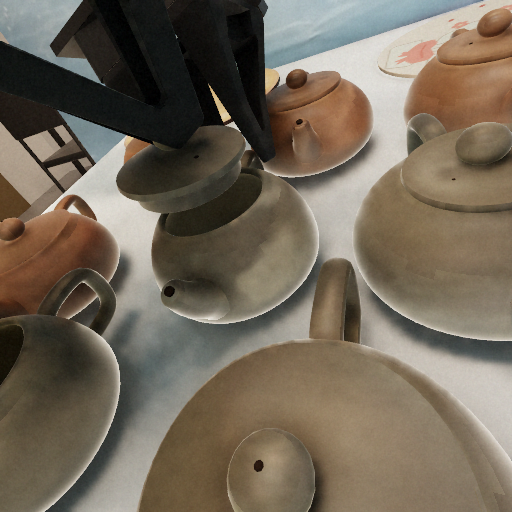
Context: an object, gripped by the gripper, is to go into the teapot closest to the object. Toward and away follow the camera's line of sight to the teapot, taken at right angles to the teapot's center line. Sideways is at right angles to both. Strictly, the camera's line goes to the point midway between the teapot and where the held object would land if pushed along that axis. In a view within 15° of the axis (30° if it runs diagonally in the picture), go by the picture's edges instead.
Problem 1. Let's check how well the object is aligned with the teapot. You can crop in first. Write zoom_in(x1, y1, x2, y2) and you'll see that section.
zoom_in(100, 90, 320, 310)
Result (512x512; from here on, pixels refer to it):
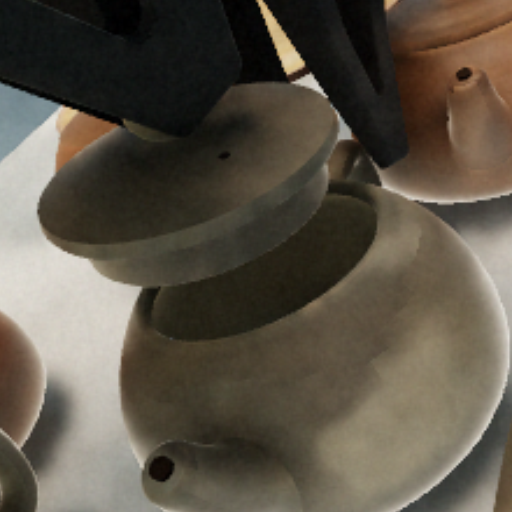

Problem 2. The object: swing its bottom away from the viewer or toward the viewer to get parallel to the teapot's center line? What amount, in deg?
toward, 4°

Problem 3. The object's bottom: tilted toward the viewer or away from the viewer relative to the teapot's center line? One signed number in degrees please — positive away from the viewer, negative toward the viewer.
4

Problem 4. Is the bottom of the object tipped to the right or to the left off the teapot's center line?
left
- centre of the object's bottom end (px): x=209, y=210
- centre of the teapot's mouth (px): x=259, y=255
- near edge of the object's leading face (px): x=237, y=268
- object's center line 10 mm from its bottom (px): x=186, y=158
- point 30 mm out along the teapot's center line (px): x=179, y=100

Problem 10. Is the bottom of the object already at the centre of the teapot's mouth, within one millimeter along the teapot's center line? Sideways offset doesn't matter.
no
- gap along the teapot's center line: 11.4 mm
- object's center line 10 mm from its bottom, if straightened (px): x=181, y=159
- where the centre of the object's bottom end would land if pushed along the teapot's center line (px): x=238, y=264
